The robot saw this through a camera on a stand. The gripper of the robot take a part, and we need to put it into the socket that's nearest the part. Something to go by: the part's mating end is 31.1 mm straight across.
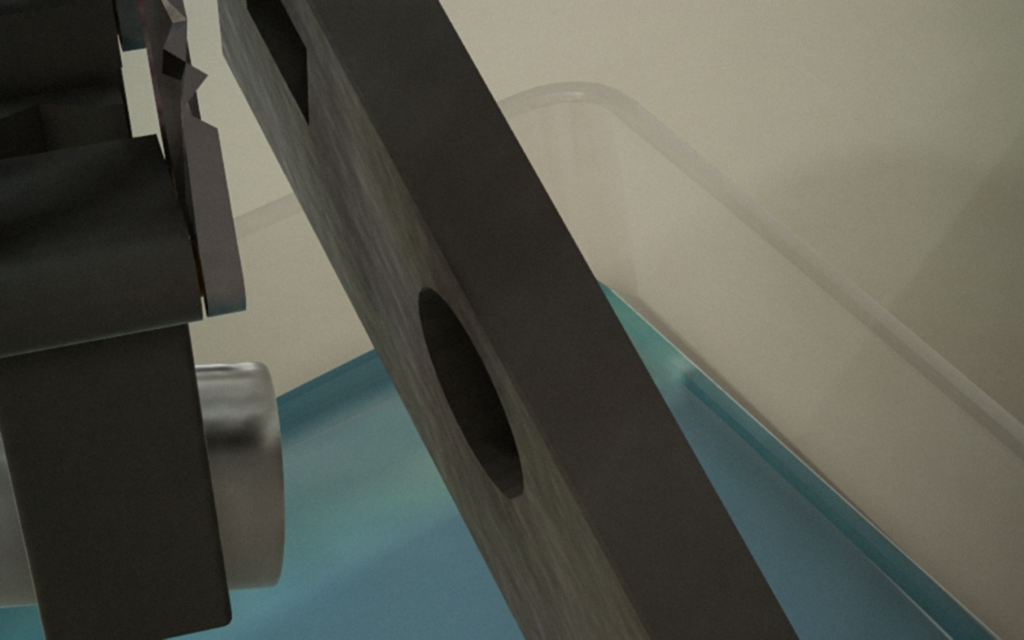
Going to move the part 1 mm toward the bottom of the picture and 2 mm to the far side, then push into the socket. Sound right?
Not yet. That move goes the wrong way. Tilt the part's rear end 20 deg toward the bottom of the picture, pivoting on its leading end. Move the part 1 mm toward the bottom of the picture and 2 mm to the near side. Then push it straight in.
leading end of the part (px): [271, 474]
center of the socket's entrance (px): [469, 394]
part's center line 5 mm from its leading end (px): [235, 476]
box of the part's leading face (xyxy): [258, 362, 286, 587]
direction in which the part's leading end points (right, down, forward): [0.97, -0.05, 0.22]
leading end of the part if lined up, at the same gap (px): [276, 480]
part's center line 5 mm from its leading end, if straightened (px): [238, 489]
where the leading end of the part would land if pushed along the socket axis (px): [463, 388]
